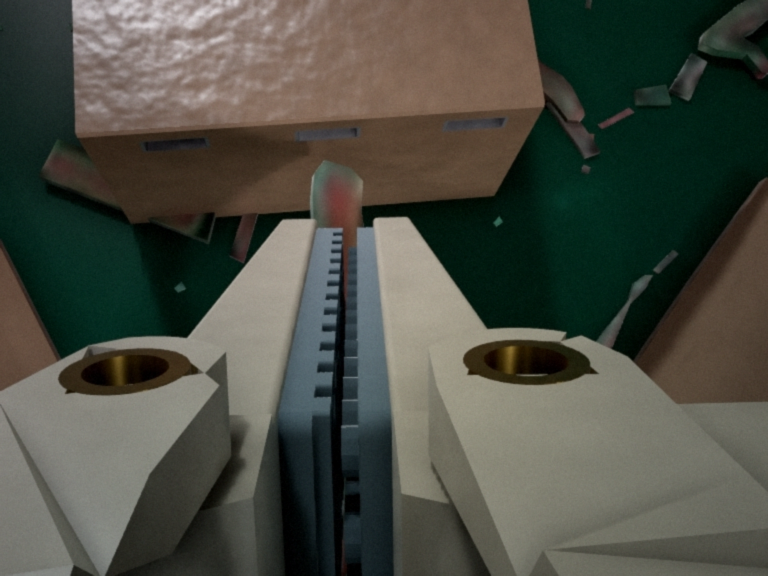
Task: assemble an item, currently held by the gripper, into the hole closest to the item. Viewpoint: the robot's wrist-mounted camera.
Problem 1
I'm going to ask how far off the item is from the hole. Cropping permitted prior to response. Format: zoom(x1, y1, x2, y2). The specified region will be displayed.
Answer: zoom(250, 70, 430, 250)
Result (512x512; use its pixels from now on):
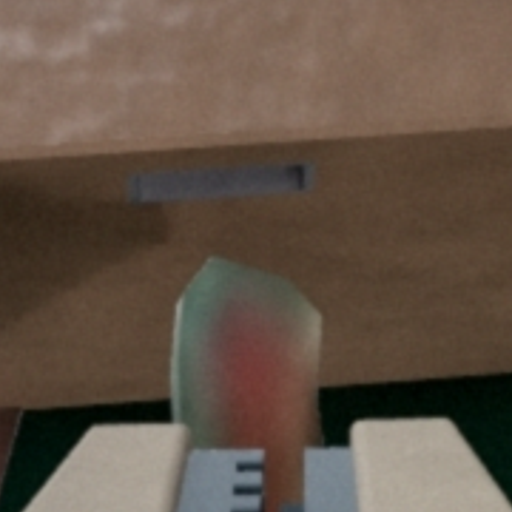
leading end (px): [235, 263]
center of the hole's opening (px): [221, 183]
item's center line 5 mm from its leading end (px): [244, 366]
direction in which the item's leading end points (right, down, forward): [-0.09, -0.97, 0.23]
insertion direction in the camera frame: [-0.11, -0.96, 0.24]
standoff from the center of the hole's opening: 5.3 mm
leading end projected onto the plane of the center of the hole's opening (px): [225, 158]

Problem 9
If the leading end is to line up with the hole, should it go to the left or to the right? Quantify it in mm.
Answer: left, 0.3 mm

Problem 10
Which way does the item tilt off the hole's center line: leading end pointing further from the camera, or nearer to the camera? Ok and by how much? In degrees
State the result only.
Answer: nearer, 1°

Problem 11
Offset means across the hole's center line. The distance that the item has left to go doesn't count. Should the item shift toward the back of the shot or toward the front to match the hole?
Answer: Toward the back

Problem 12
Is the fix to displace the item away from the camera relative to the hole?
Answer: Yes

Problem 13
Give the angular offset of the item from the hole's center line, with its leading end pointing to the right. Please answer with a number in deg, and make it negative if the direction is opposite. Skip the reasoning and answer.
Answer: 1

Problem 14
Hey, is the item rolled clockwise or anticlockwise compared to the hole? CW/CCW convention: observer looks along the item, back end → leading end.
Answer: clockwise

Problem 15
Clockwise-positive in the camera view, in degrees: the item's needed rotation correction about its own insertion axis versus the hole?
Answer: -9°
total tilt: 1°
